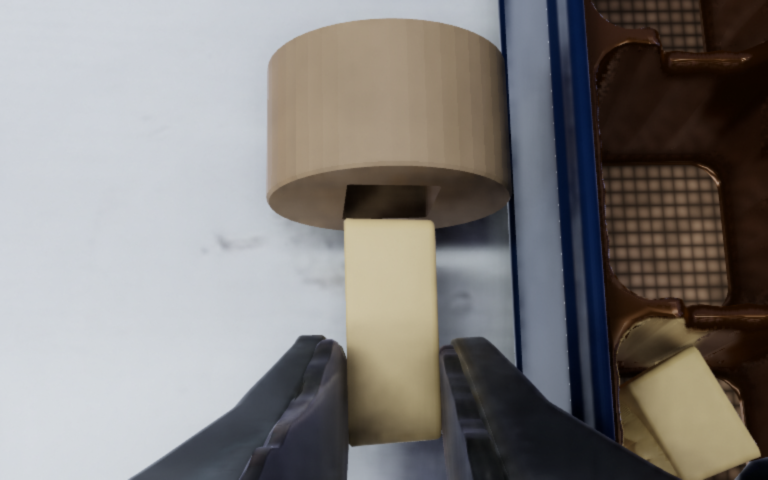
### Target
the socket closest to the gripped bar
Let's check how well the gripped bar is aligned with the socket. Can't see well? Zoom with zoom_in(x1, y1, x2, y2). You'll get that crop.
zoom_in(170, 80, 570, 480)
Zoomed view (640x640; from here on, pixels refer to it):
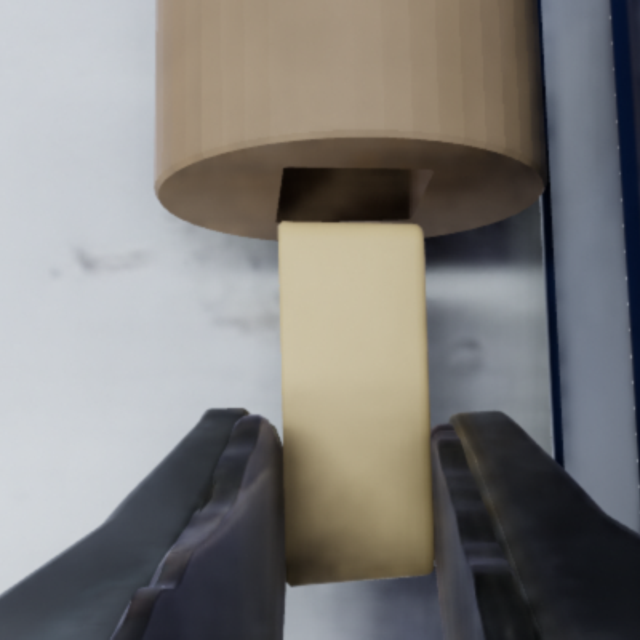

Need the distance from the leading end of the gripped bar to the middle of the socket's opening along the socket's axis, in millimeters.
4

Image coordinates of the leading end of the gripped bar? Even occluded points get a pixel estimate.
[349, 230]

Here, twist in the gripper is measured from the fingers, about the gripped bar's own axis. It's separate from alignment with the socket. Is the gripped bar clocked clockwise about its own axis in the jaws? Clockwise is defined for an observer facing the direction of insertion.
yes

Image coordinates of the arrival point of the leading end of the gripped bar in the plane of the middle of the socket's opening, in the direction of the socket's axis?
[348, 191]

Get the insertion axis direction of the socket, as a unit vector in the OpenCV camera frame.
[-0.02, -0.97, 0.23]

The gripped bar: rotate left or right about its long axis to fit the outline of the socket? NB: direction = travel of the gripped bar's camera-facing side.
right

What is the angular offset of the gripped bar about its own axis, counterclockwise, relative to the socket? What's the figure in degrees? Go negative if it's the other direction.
4.5

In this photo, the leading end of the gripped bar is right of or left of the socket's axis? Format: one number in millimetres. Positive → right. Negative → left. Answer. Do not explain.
0

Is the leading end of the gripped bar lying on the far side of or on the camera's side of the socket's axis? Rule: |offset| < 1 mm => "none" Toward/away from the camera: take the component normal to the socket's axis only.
camera's side

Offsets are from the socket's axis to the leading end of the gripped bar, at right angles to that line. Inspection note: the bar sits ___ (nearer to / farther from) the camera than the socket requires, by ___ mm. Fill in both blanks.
Nearer to, 2 mm

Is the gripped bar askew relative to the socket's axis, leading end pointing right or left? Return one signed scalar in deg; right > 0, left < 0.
-0.7

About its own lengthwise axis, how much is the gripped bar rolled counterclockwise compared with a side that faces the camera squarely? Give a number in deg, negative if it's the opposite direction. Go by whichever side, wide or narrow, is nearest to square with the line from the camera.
-0.9

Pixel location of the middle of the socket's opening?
[350, 197]

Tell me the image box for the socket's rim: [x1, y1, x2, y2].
[275, 167, 431, 222]

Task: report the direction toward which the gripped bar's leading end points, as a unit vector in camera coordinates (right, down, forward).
[-0.03, -0.99, 0.11]

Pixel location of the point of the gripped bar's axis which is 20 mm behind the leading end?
[356, 421]

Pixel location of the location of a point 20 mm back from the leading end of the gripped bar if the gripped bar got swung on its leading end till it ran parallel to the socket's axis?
[353, 419]

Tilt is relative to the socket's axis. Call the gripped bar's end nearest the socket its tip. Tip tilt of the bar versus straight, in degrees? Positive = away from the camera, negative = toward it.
-7.2°

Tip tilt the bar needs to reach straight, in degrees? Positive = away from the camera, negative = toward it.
+7.2°

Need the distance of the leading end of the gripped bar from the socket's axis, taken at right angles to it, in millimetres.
2
